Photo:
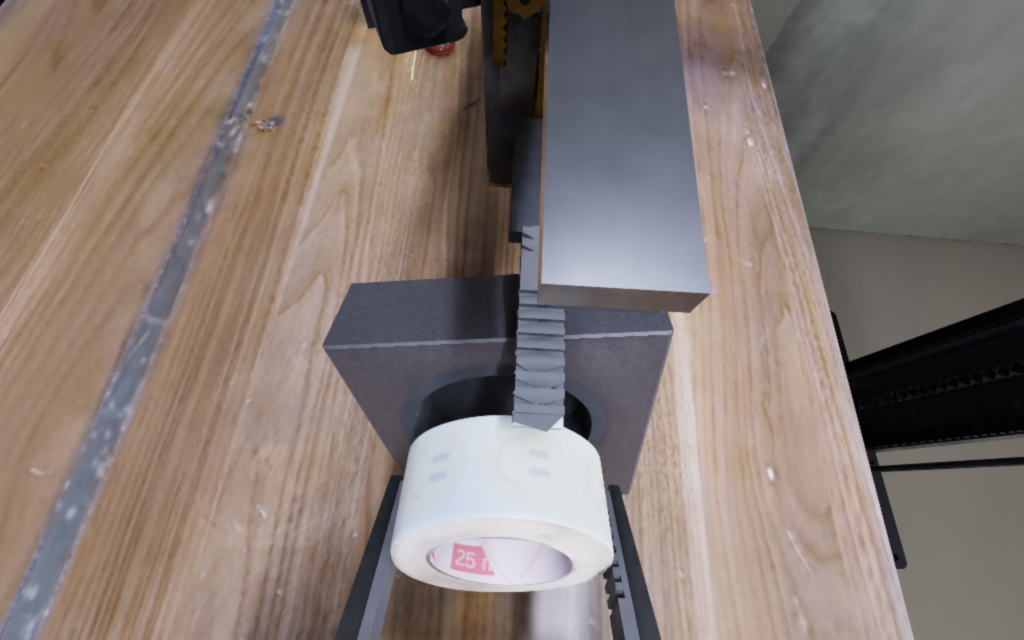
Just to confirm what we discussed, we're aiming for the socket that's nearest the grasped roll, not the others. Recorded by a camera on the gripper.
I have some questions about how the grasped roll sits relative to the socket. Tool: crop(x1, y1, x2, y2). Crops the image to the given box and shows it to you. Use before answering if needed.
crop(390, 320, 710, 640)
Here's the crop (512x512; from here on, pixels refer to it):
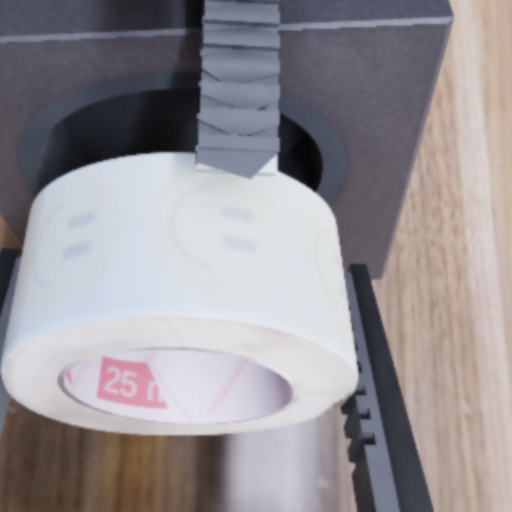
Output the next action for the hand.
Move the grasped roll 0.7 mm left and 3.2 mm to the far side. Then slide it straight in.
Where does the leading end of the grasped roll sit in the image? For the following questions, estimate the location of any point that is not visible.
(180, 234)
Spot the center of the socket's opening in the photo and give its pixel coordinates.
(179, 175)
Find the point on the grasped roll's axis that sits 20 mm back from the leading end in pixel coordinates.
(176, 332)
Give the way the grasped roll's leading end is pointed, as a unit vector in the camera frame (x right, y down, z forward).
[0.02, -0.70, 0.71]
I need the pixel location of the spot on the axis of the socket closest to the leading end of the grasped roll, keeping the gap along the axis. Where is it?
(176, 241)
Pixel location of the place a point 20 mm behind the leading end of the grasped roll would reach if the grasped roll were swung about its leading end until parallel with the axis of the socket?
(176, 332)
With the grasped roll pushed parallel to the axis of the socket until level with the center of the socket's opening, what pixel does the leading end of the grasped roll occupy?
(183, 168)
